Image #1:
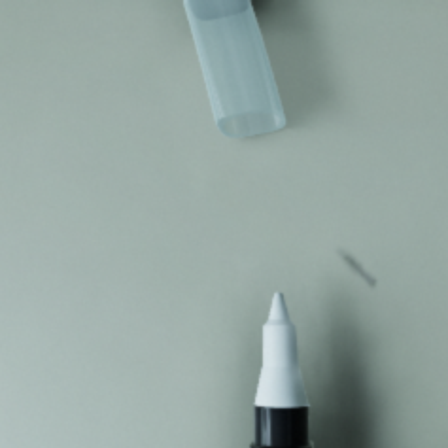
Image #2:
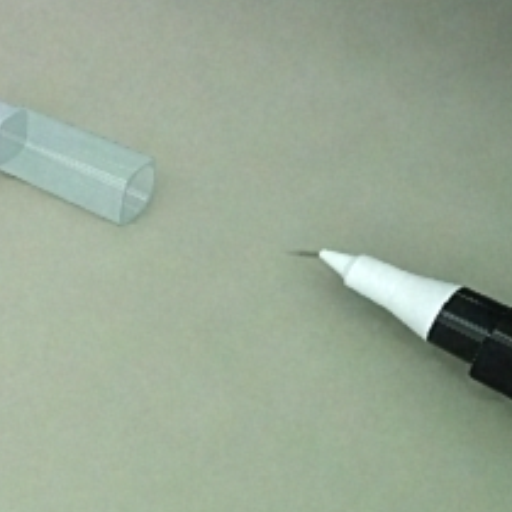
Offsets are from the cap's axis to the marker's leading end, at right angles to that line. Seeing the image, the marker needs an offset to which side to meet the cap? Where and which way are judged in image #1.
The right
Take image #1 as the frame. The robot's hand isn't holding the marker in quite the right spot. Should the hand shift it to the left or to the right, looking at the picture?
It should shift it to the right.
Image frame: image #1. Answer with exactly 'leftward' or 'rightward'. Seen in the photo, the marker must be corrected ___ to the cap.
rightward
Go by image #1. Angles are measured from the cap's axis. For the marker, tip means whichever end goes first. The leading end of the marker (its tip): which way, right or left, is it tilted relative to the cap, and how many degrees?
Right, 8°
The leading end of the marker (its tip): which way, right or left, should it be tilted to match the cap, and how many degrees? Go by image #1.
Left, 8°
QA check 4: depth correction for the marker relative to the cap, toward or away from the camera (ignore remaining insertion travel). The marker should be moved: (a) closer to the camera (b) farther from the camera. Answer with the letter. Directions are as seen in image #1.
b
